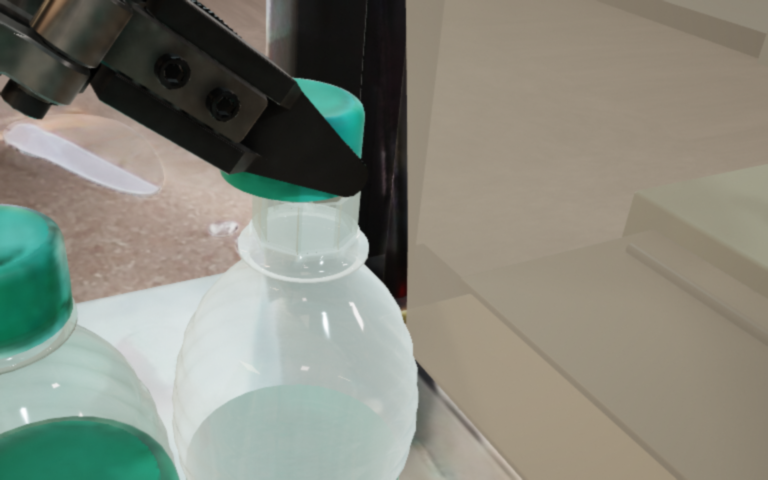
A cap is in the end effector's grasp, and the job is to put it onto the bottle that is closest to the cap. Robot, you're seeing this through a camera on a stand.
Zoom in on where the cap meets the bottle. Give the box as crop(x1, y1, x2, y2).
crop(210, 20, 450, 260)
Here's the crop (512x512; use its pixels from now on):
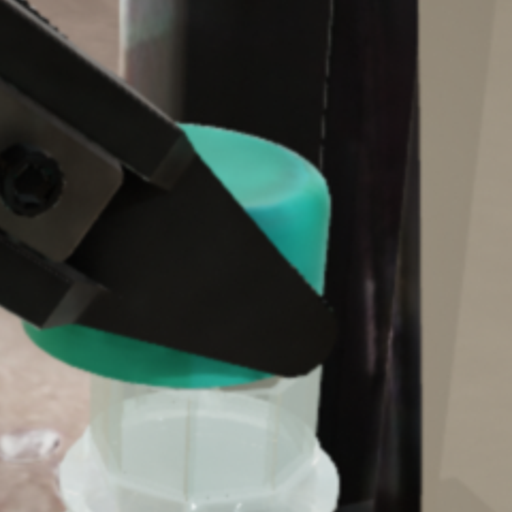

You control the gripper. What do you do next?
Shift the cap 3.9 mm to the right and 6.3 mm further from the camera. Then slide it straight on.
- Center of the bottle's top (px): (206, 348)
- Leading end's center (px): (170, 325)
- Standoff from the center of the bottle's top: 5.5 mm
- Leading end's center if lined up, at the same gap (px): (208, 302)
